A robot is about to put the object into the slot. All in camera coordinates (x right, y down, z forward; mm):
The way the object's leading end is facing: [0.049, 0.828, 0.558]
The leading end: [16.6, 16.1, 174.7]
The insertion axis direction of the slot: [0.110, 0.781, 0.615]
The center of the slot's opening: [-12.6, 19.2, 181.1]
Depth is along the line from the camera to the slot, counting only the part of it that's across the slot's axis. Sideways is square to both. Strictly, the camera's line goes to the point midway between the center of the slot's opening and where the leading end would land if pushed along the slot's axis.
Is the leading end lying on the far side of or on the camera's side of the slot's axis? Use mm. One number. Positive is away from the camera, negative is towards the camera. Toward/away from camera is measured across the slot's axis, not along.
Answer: -5.8

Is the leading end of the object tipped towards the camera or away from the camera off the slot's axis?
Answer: Towards

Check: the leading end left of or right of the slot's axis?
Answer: Right

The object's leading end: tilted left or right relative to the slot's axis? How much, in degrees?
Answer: 4 degrees left
